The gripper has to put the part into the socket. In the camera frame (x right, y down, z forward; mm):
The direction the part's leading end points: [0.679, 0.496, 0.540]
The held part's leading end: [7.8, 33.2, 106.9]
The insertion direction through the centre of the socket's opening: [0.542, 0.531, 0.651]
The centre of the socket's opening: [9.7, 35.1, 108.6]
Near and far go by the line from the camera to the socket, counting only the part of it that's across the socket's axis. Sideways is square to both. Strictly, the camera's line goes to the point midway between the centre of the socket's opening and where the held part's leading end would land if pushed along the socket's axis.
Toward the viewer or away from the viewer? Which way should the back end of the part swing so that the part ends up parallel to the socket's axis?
Toward
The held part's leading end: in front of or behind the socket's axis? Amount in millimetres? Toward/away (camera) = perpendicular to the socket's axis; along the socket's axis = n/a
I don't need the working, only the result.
0 mm
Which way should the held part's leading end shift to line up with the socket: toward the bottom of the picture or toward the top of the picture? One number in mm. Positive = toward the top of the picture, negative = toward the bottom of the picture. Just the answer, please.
0
